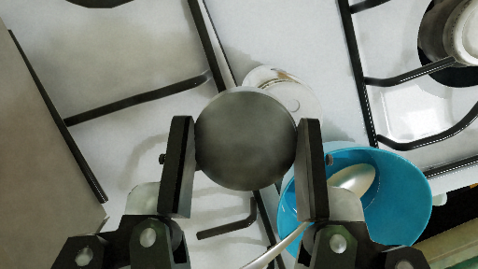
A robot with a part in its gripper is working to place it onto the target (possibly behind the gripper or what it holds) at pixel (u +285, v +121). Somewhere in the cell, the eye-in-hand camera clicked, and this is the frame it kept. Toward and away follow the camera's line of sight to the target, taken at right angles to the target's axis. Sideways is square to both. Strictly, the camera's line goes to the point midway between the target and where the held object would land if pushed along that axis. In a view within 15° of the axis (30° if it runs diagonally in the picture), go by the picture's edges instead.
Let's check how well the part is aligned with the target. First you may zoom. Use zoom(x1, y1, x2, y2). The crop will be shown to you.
zoom(140, 0, 370, 230)
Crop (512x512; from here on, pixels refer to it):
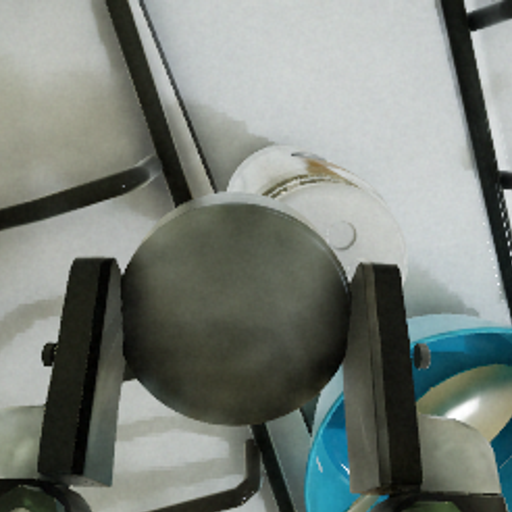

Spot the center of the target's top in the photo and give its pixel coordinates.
(324, 270)

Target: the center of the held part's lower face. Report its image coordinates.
(233, 299)

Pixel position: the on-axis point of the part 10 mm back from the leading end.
(233, 316)

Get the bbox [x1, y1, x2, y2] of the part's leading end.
[126, 191, 340, 394]

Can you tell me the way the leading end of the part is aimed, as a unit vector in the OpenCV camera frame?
[0.01, -0.33, 0.94]

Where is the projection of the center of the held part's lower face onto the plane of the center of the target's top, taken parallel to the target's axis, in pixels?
(232, 280)

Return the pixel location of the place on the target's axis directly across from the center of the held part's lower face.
(335, 287)

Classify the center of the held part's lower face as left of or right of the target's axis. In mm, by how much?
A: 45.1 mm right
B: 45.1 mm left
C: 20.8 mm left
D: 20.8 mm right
C

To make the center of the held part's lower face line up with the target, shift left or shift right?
Right

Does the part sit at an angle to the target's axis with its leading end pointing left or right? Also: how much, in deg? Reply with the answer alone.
1° right

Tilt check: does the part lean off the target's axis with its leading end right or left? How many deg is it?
1° right

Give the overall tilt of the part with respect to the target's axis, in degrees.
1
